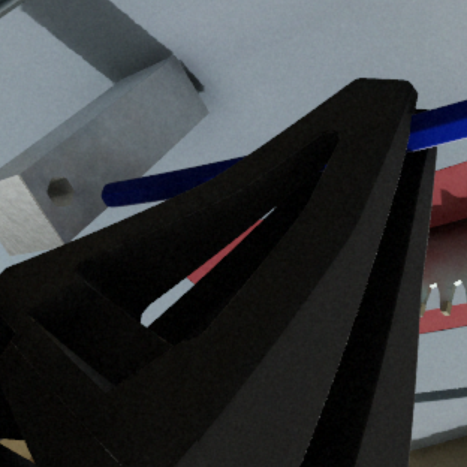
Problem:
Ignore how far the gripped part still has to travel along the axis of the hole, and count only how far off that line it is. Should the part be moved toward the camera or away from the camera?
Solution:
toward the camera
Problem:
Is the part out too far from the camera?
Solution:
Yes
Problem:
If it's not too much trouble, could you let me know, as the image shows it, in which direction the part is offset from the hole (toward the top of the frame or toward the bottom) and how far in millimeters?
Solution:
Toward the bottom of the frame, 4.1 mm
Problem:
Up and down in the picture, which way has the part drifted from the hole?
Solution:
Down
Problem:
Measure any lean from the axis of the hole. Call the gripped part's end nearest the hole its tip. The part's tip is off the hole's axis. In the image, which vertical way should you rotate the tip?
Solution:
Down
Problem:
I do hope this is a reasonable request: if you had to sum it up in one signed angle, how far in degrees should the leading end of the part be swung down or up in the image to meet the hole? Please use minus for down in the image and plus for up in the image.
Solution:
-4°
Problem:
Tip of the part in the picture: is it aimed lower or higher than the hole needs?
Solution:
higher
